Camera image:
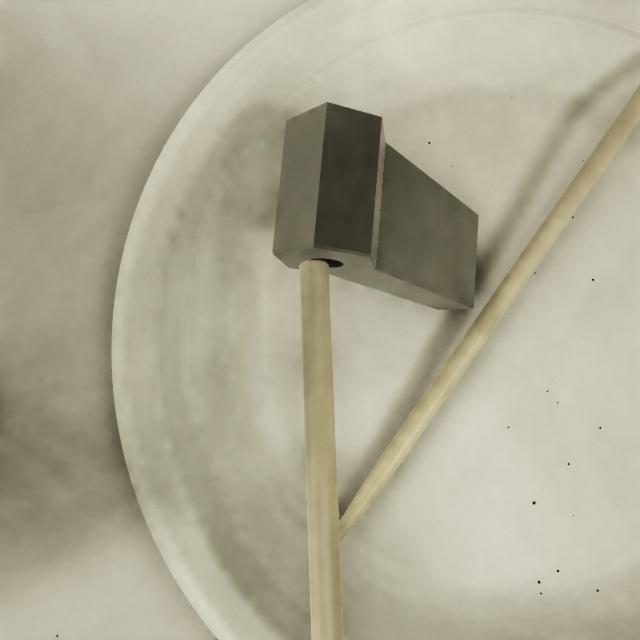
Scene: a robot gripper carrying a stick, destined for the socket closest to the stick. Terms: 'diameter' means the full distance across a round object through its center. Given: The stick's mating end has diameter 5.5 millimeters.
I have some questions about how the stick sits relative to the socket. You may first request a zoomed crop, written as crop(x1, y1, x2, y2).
crop(250, 160, 440, 350)
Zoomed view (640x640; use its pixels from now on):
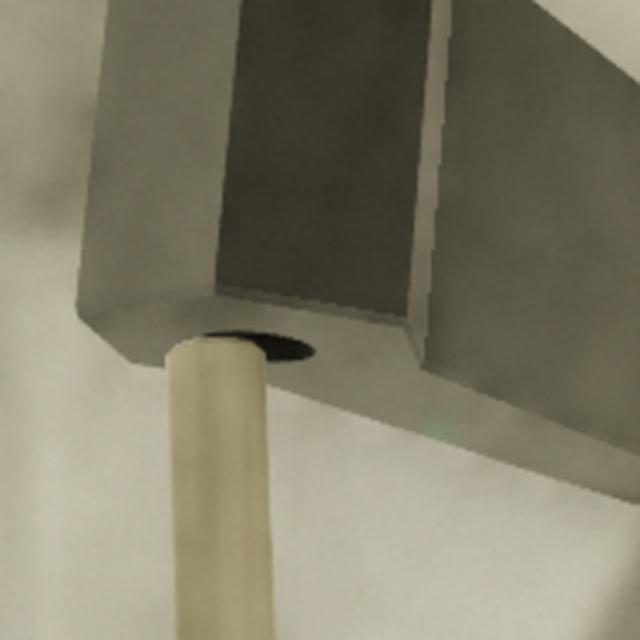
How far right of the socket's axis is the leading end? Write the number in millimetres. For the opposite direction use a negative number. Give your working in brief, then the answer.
Leading end at (215, 347), socket at (256, 347)
Gap along the axis ≈ 2.4 mm
Pushed straight in, it lands at (219, 306)
Its miss has a component of 40.6 px left
Scale that way ≈ 17.07 px/mm
Offset = 40.6 / 17.07 = 2.4 mm
Answer: -2.4
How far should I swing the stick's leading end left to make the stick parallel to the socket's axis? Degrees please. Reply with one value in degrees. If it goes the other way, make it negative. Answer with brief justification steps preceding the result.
Leading end at (215, 347)
10 mm back along its center line: (221, 525)
If it were straight, that would be at (198, 524)
The difference has a component of 23.1 px right
At about 18.24 px/mm, that's 23.1 / 18.24 = 1.3 mm
Its tail end leans asin(1.3 / 10) = 7° that way, so its leading end points left
Answer: -7
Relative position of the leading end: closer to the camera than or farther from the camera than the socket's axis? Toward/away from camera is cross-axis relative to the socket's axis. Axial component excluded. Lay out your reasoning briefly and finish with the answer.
Leading end at (215, 347), socket at (256, 347)
Gap along the axis ≈ 2.4 mm
Pushed straight in, it lands at (219, 306)
Its miss has a component of 37.5 px closer to the camera
Scale that way ≈ 4.32 px/mm
Offset = 37.5 / 4.32 = 8.7 mm
Answer: closer
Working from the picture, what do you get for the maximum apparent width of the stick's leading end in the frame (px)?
99 px
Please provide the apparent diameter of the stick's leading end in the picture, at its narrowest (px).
24 px
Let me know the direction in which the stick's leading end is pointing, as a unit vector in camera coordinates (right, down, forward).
[-0.04, -0.99, 0.11]
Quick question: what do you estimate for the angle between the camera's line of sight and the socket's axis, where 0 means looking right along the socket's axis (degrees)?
76°
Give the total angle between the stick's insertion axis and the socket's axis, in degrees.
7°
